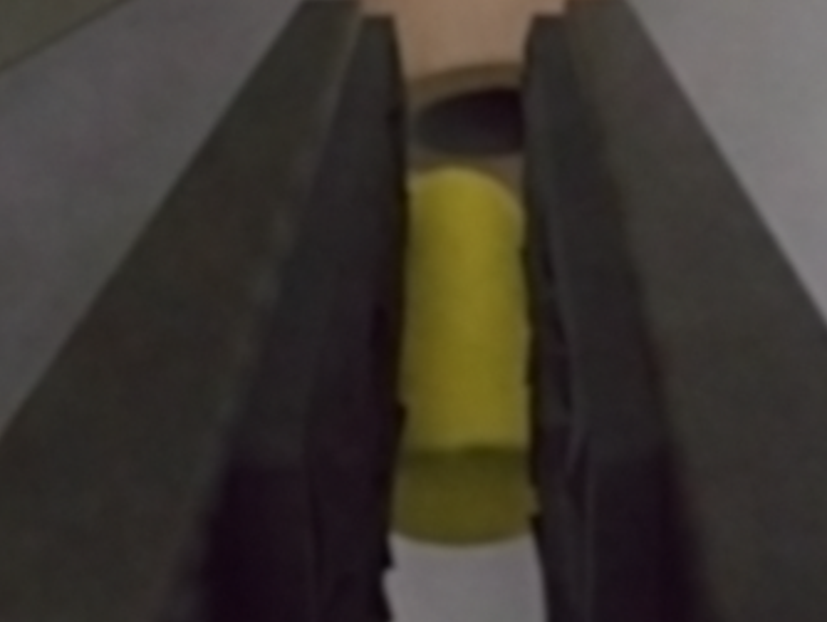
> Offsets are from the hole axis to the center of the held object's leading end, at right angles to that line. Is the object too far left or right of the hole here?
left
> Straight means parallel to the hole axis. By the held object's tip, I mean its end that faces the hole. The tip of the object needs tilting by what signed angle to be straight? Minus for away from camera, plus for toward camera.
+19°
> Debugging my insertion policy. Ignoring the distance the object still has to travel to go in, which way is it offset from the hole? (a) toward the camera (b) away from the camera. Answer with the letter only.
a
